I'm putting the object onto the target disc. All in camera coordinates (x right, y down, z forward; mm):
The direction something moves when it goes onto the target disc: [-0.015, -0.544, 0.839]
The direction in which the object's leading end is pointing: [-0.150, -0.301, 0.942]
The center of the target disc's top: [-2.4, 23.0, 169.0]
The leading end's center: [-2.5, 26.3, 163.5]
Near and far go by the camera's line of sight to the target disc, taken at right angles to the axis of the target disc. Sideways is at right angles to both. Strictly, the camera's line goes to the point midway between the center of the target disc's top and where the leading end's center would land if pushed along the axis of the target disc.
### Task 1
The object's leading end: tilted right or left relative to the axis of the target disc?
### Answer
left
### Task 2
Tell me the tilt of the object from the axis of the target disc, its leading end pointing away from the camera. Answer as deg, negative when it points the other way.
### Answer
+15
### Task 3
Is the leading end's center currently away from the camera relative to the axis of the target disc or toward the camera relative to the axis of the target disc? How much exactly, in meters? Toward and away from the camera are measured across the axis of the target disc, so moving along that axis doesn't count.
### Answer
0.000 m
